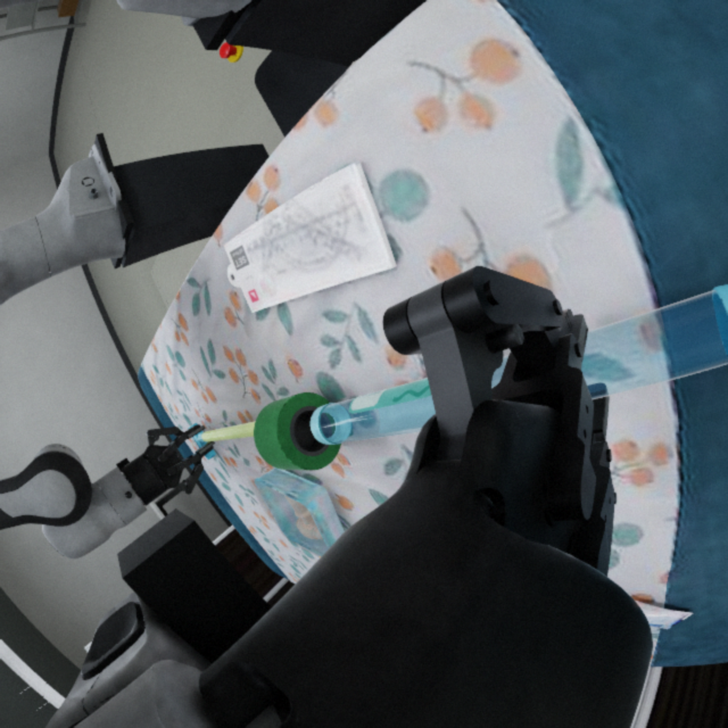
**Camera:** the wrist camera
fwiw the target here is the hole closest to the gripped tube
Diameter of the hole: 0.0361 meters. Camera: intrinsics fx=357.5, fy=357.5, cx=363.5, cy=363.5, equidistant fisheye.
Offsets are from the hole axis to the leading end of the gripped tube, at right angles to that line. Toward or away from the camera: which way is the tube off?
Toward the camera
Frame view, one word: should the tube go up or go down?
down
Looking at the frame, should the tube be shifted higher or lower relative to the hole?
Lower
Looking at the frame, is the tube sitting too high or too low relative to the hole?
Too high
